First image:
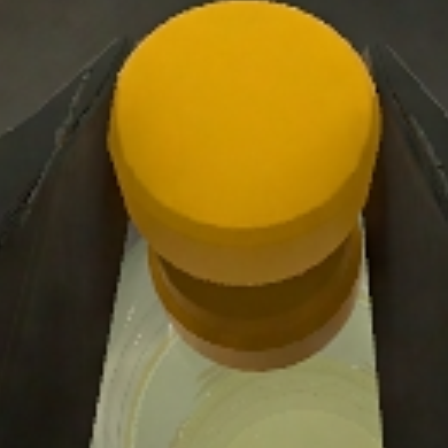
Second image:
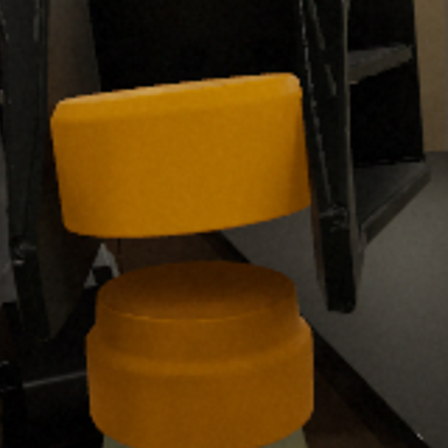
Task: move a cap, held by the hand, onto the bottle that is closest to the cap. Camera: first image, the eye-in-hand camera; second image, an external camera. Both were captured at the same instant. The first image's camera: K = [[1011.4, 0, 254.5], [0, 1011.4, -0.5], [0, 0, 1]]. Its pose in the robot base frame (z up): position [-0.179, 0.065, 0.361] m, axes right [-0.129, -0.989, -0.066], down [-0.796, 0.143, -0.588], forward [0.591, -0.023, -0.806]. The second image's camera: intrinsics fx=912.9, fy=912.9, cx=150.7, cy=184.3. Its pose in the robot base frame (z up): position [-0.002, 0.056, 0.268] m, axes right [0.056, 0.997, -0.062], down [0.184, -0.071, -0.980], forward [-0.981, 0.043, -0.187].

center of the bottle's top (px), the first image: [251, 222]
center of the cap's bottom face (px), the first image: [245, 162]
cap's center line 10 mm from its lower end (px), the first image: [244, 128]
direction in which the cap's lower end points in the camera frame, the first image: [0.01, 0.55, 0.84]
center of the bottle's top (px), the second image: [195, 286]
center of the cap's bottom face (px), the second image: [189, 210]
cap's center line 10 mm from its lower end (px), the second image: [180, 134]
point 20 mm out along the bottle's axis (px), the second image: [187, 141]
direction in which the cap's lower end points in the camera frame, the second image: [0.12, 0.98, 0.13]
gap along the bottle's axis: 11.4 mm
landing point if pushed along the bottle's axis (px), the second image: [194, 293]
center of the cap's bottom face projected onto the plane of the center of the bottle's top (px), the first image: [251, 199]
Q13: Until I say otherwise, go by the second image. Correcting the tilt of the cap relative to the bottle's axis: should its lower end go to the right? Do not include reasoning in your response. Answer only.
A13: no
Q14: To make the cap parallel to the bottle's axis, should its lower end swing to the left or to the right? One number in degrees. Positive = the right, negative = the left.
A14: -3
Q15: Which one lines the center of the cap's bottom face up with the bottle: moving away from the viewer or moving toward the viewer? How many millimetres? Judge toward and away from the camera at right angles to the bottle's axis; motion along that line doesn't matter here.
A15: 3.3 mm away
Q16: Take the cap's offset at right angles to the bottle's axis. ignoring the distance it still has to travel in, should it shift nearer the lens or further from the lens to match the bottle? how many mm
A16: further from the lens, 3.3 mm
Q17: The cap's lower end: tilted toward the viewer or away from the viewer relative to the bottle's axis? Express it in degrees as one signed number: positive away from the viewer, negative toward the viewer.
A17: -3
